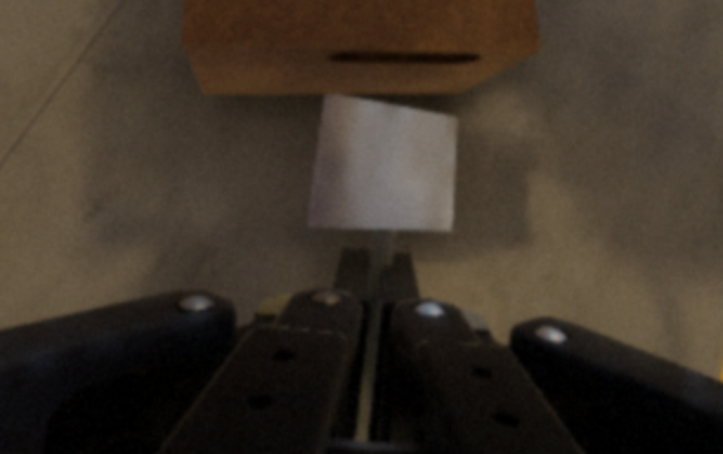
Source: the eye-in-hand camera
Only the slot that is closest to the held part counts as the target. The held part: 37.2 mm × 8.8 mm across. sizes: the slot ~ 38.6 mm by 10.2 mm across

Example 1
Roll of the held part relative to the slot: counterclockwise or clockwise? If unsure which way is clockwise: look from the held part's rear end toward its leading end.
clockwise
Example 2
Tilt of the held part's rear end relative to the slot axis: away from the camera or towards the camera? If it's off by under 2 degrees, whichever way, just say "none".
none
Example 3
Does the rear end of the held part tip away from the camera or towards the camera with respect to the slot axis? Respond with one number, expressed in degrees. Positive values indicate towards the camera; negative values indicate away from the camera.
0
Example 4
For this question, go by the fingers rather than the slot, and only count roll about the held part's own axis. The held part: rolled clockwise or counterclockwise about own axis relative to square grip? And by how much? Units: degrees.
clockwise, 34 degrees
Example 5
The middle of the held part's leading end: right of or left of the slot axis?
left
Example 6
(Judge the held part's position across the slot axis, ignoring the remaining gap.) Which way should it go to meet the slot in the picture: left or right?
Right
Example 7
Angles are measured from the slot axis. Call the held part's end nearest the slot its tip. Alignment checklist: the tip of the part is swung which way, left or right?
right
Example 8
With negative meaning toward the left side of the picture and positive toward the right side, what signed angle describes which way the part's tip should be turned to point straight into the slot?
-8°
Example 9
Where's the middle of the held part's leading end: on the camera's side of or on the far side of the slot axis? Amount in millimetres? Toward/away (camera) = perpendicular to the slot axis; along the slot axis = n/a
Hard to tell from this view: probably between 7.0 mm to the camera's side and 4.0 mm to the far side. A closer look or another angle would help.
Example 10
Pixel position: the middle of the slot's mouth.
[406, 58]
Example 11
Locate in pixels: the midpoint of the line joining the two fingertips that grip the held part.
[371, 297]
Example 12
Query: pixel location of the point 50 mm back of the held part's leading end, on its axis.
[374, 350]
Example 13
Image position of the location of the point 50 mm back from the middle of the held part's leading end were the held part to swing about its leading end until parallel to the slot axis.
[405, 350]
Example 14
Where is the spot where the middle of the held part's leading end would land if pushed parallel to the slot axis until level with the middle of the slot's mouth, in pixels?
[393, 58]
